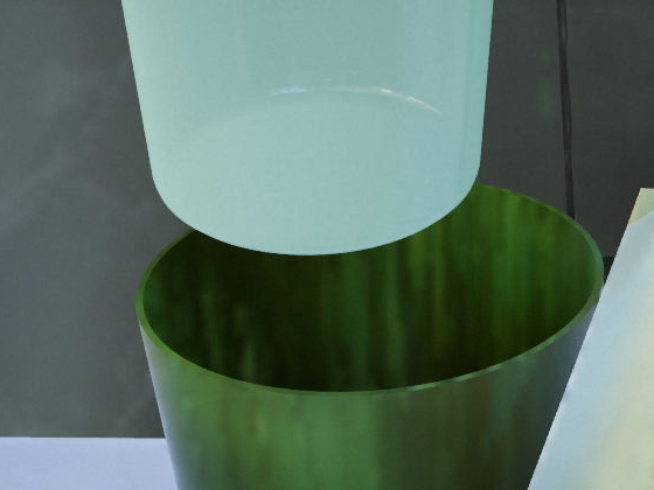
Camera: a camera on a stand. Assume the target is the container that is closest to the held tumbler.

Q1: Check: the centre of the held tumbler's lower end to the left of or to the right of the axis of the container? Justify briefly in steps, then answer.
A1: Leading end at x=316, y=173, container at x=369, y=279
Gap along the axis ≈ 18.7 mm
Pushed straight in, it lands at x=326, y=275
Its miss has a component of 42.3 px left
Scale that way ≈ 6.03 px/mm
Offset = 42.3 / 6.03 = 7.0 mm
=> left

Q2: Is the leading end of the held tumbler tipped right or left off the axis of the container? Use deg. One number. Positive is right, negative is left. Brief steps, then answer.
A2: Leading end at x=316, y=173
30 mm back along its center line: x=309, y=10
If it were straight, that would be at x=300, y=2
The difference has a component of 8.0 px right
At about 6.33 px/mm, that's 8.0 / 6.33 = 1.3 mm
Its top leans asin(1.3 / 30) = 2° that way, so its leading end points left
=> -2

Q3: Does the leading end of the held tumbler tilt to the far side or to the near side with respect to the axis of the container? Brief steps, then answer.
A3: If it were straight, the held tumbler would be seen about 65° from end-on
It's seen about 59° from end-on
Its top leans 65 - 59 = 6° to the near side, so its leading end points to the far side
=> far side

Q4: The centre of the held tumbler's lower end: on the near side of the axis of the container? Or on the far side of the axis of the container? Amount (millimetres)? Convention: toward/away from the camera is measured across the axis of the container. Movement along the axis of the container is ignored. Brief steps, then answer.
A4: Leading end at x=316, y=173, container at x=369, y=279
Gap along the axis ≈ 18.7 mm
Pushed straight in, it lands at x=326, y=275
Its miss has a component of 8.0 px to the far side
Scale that way ≈ 2.75 px/mm
Offset = 8.0 / 2.75 = 2.9 mm
=> far side, 2.9 mm
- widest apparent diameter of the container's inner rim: 454 px
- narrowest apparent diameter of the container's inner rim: 208 px
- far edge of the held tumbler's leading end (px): x=311, y=94
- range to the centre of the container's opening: 47.8 cm
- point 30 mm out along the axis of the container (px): x=354, y=114
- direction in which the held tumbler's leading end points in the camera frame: [0.03, 0.83, 0.56]
